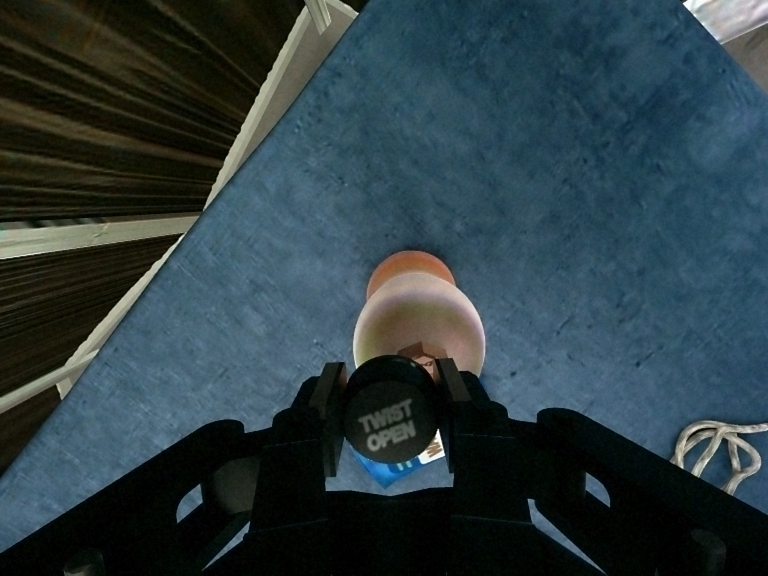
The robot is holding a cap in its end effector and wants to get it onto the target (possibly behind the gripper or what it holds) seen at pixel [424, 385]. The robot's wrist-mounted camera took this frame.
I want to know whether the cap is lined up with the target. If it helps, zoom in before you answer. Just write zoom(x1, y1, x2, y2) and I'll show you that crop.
zoom(290, 300, 530, 540)
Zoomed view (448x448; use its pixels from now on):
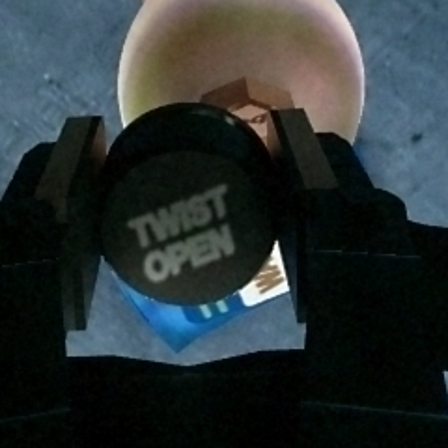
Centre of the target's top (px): (251, 160)
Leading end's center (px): (188, 183)
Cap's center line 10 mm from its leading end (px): (188, 209)
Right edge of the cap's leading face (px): (274, 175)
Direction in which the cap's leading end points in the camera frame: [0.01, -0.22, 0.97]
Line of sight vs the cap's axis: 27 degrees
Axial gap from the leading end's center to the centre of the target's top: 15 mm
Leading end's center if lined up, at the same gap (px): (257, 194)
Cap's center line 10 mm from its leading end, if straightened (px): (188, 208)
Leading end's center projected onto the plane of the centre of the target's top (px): (188, 150)
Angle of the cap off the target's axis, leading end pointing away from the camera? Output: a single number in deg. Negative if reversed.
-1
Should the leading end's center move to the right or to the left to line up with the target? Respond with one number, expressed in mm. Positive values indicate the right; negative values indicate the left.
13
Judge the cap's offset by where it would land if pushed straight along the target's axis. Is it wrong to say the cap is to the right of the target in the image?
Yes
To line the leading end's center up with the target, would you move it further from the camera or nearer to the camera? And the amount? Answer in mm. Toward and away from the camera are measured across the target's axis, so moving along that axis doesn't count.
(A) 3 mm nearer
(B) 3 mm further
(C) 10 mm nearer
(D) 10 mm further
B
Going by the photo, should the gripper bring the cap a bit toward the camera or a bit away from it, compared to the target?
A bit away from the camera, 3 mm.
